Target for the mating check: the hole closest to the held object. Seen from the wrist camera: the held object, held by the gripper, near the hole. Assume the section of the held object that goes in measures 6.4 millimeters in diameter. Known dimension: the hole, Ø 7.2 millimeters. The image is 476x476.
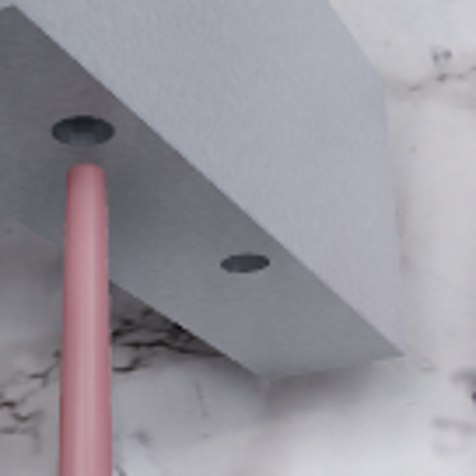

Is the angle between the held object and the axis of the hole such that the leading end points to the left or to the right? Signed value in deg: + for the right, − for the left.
1
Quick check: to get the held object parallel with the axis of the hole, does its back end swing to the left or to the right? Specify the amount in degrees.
1° right
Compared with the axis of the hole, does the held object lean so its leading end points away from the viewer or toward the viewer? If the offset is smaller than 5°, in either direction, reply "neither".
neither
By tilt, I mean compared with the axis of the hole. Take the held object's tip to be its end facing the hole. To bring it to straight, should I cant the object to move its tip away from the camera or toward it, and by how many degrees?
Tip away from the camera, 4°
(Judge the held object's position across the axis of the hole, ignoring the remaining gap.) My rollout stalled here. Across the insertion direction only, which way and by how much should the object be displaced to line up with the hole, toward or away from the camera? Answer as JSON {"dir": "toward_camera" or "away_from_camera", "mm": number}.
{"dir": "toward_camera", "mm": 6.3}
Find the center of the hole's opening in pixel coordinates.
(82, 131)
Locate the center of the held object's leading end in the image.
(86, 168)
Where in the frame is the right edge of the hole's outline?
(114, 131)
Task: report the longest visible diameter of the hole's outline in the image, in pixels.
63
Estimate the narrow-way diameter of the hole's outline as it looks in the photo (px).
30
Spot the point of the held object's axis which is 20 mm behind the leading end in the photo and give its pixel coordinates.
(85, 332)
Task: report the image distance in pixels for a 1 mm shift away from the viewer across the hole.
4.1
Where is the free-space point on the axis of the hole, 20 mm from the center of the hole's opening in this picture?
(86, 297)
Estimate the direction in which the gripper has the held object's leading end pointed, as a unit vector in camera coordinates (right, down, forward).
[-0.01, -0.98, 0.18]
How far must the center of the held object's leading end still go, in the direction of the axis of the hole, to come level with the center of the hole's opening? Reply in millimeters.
1.5 mm
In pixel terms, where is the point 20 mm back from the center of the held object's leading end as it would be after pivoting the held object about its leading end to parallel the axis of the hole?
(89, 328)
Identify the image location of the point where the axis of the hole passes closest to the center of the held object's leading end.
(83, 143)
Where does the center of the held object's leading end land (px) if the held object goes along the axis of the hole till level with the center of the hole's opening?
(85, 156)
